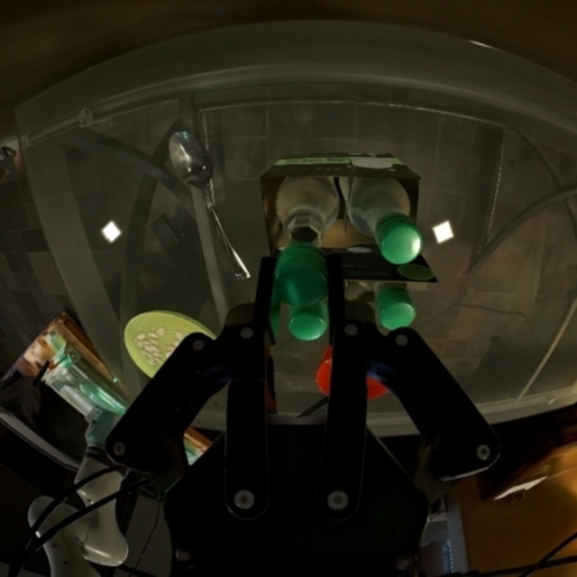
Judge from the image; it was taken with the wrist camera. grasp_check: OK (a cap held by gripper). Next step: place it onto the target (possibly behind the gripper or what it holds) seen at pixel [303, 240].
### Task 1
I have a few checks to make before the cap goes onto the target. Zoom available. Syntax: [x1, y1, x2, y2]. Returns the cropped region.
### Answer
[250, 210, 360, 320]
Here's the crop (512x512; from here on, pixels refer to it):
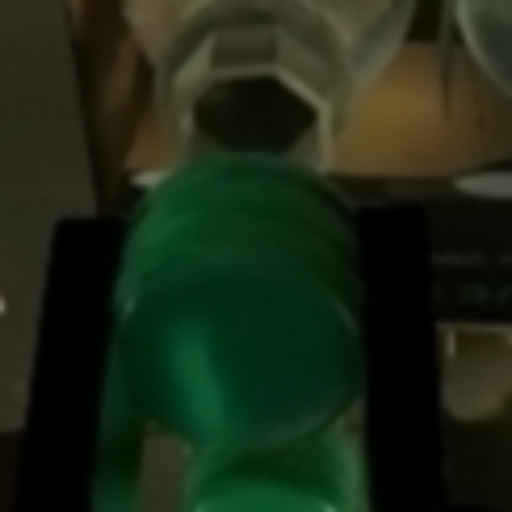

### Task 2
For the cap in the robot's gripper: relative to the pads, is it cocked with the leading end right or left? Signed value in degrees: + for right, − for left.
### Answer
1

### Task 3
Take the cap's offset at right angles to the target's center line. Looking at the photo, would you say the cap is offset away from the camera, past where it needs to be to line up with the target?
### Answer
Yes

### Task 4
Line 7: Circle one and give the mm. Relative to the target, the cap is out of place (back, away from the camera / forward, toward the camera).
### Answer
Back, away from the camera, 1.6 mm

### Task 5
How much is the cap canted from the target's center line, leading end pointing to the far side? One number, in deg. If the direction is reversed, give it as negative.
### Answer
-4

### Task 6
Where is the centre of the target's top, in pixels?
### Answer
(251, 140)

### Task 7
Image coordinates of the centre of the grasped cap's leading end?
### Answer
(247, 256)

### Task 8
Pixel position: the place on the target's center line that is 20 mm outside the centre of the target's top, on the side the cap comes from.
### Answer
(245, 219)

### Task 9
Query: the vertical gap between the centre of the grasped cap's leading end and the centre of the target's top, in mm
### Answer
25.2

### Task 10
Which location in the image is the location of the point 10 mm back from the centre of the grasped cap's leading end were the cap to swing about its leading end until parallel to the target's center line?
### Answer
(243, 307)

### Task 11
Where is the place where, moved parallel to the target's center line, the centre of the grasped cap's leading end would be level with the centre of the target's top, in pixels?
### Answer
(255, 153)

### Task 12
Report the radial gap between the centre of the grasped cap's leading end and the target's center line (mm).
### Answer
1.7
